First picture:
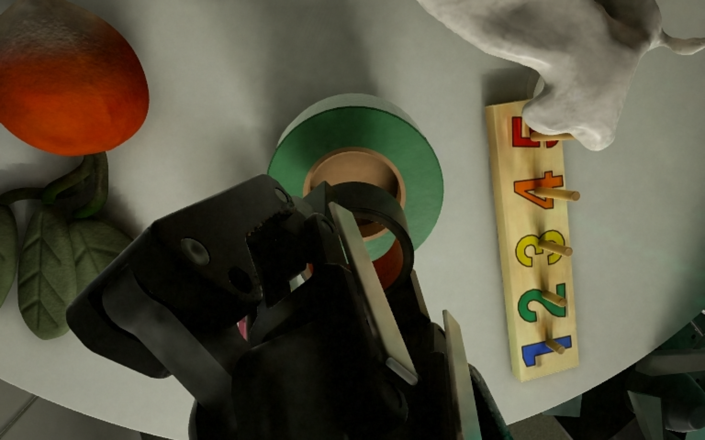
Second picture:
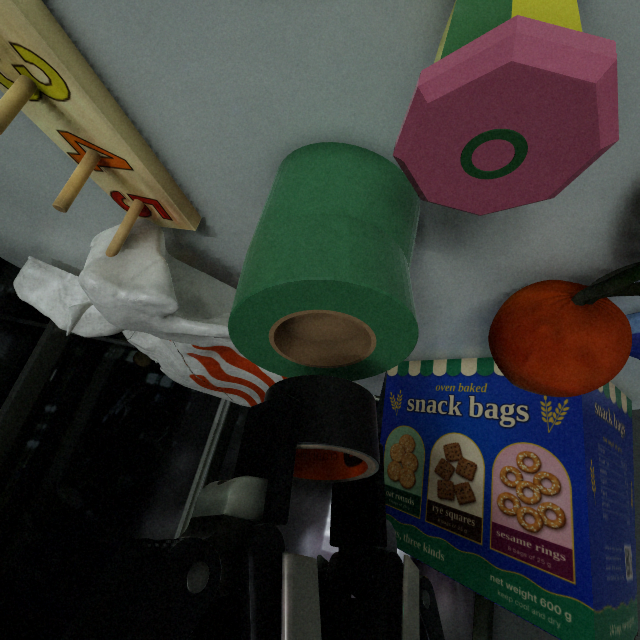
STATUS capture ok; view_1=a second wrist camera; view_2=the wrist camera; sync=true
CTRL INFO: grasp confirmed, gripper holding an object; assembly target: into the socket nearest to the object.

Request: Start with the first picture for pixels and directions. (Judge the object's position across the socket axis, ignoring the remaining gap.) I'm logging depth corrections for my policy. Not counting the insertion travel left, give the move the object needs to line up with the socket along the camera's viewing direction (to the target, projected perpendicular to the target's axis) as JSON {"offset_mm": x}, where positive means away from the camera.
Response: {"offset_mm": -2.9}

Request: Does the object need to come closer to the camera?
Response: Yes.

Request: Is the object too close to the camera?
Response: No.

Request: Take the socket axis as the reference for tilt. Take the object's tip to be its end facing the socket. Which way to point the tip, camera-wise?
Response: Away from the camera.

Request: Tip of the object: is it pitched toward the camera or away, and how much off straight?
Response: Toward, 4°
